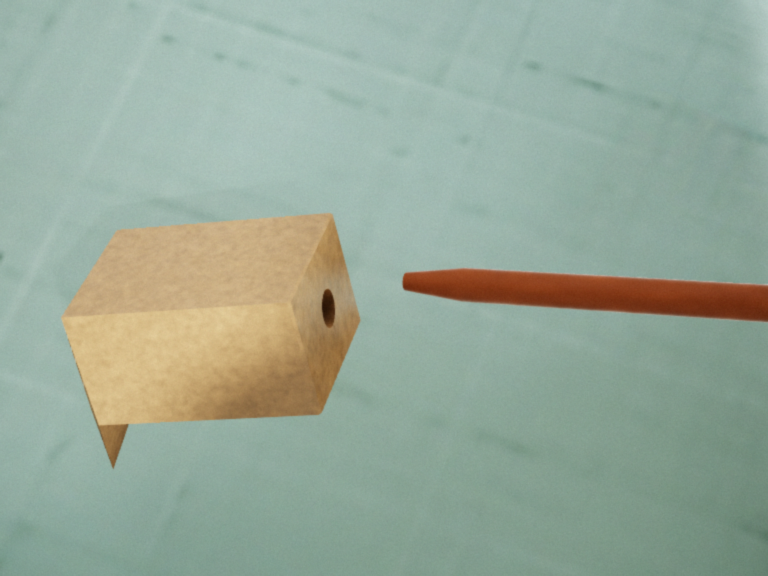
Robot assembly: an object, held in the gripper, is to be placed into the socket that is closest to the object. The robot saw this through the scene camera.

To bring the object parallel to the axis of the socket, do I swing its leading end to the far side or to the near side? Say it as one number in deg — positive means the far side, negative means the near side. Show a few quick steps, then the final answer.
If it were straight, the object would be seen about 73° from end-on
It's seen about 68° from end-on
Its rear end leans 73 - 68 = 5° to the near side, so its leading end points to the far side
Final answer: -5
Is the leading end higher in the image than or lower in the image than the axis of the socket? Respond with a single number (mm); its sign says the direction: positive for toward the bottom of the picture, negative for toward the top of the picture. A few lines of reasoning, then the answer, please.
Leading end at x=405, y=281, socket at x=328, y=308
Gap along the axis ≈ 16.3 mm
Pushed straight in, it lands at x=326, y=286
Its miss has a component of 21.7 px toward the top of the picture
Scale that way ≈ 5.1 px/mm
Offset = 21.7 / 5.1 = 4.3 mm
Final answer: -4.3
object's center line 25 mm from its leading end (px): x=528, y=287
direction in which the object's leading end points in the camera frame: [-0.92, -0.05, 0.38]
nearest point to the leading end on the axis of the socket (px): x=407, y=303
